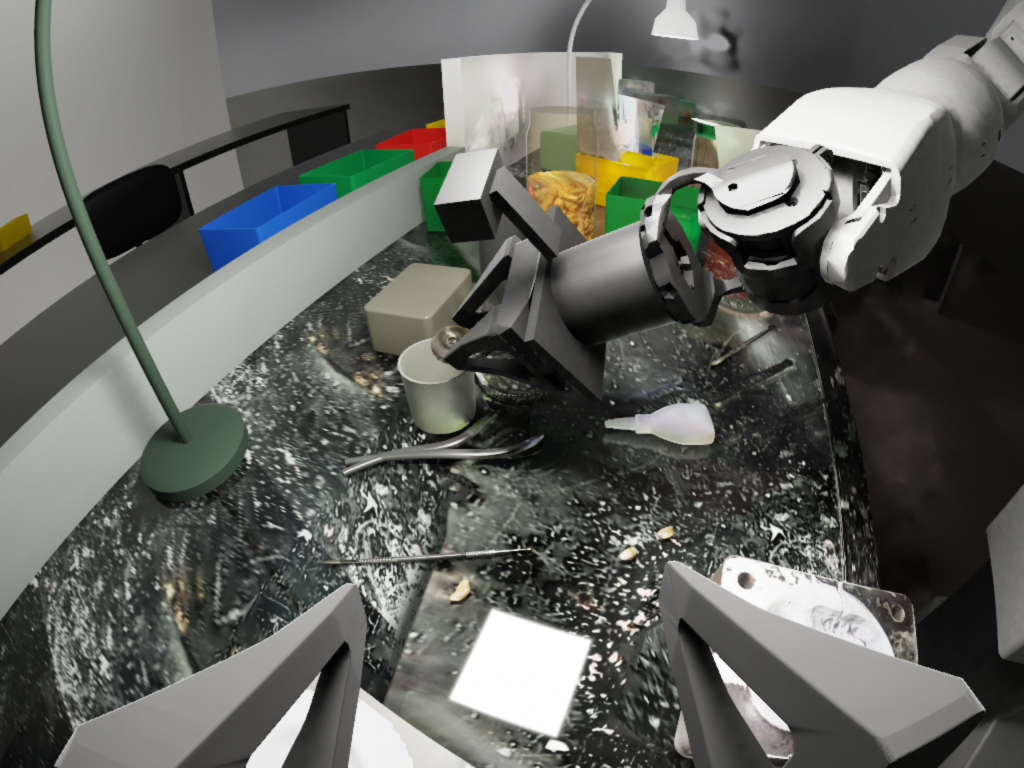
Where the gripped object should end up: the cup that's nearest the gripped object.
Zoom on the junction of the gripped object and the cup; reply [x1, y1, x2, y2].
[390, 260, 590, 460]
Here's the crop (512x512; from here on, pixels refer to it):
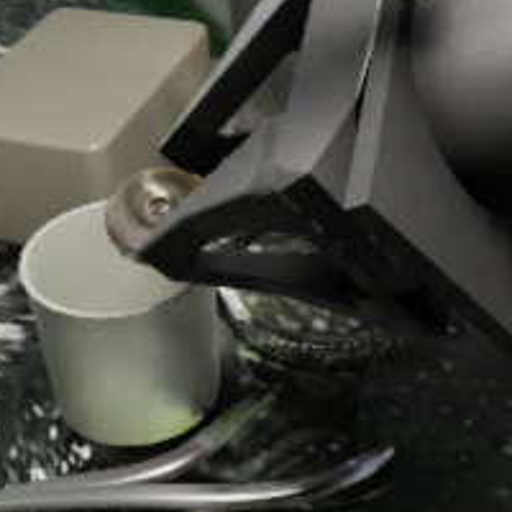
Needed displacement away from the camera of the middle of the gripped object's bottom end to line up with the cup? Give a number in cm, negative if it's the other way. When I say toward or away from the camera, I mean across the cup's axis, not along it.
2.13
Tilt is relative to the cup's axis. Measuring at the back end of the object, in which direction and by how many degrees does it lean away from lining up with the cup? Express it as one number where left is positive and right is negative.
+4°
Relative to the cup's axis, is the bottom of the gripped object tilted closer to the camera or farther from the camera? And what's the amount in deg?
20° farther
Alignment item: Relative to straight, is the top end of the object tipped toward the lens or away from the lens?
The top end is tipped 20° toward the lens.
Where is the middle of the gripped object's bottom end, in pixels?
(162, 220)
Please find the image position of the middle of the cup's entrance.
(117, 254)
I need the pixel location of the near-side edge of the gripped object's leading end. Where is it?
(170, 266)
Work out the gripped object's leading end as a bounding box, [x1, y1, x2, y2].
[107, 175, 217, 267]
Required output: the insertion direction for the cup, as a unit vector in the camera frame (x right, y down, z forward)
[0.02, 0.77, 0.64]
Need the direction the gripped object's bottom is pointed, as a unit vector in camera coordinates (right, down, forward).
[0.03, 0.50, 0.86]
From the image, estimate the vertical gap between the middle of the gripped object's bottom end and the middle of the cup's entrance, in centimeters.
2.48
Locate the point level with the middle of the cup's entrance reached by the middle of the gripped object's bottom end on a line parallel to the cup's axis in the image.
(170, 291)
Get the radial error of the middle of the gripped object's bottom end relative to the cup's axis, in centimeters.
2.54
